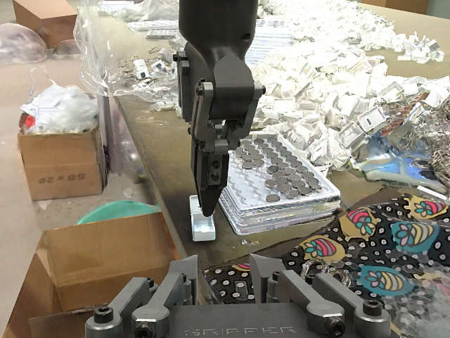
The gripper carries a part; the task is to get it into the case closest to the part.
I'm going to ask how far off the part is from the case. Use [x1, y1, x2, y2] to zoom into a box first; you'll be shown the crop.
[170, 170, 270, 270]
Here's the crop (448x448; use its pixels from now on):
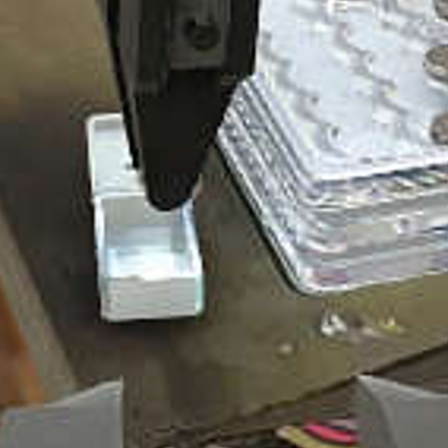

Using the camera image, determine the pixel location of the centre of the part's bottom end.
(168, 188)

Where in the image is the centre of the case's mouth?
(146, 233)

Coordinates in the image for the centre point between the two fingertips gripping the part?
(159, 196)

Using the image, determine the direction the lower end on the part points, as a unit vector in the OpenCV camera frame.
[-0.08, 0.88, 0.47]

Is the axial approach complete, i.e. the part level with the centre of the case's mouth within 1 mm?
No

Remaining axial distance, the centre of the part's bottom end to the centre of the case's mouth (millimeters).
9.6 mm

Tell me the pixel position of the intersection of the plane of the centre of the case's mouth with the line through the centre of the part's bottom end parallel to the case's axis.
(168, 232)

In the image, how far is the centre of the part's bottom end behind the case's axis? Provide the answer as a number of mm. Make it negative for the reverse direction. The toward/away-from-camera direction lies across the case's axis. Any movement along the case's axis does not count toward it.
+0.4
